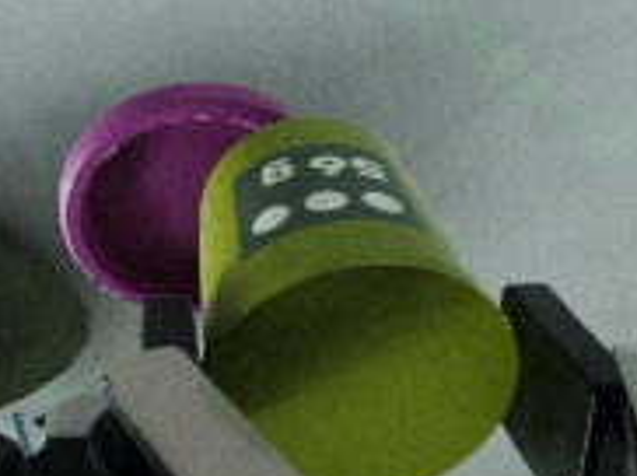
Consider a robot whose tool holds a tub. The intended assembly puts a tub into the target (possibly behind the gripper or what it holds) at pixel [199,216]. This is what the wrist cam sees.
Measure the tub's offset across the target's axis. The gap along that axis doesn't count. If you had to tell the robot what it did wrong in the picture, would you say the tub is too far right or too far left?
I'd say it's too far right.
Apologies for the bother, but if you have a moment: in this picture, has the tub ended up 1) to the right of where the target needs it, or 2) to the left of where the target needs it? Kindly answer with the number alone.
1
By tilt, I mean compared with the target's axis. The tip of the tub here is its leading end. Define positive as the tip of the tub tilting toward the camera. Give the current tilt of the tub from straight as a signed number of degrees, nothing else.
-5.3
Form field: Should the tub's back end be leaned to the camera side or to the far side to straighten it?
The back end should be leaned 5.3° to the far side.
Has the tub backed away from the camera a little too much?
No
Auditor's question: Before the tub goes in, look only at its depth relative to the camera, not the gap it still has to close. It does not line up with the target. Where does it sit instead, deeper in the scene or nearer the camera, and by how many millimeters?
Nearer the camera, 1.6 mm
